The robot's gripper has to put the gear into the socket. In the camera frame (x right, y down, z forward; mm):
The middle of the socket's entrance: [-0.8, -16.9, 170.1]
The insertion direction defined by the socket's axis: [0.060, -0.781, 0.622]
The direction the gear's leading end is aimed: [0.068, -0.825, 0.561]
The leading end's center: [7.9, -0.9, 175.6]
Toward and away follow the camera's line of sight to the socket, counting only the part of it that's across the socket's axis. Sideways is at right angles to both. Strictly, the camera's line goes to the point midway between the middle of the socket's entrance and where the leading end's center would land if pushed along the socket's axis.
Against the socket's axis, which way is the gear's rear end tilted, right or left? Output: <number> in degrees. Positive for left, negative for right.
0
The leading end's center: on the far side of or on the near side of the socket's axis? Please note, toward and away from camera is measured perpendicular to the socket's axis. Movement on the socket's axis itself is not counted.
far side
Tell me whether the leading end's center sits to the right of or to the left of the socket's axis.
right
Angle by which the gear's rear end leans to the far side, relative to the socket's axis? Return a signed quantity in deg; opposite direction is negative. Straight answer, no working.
4
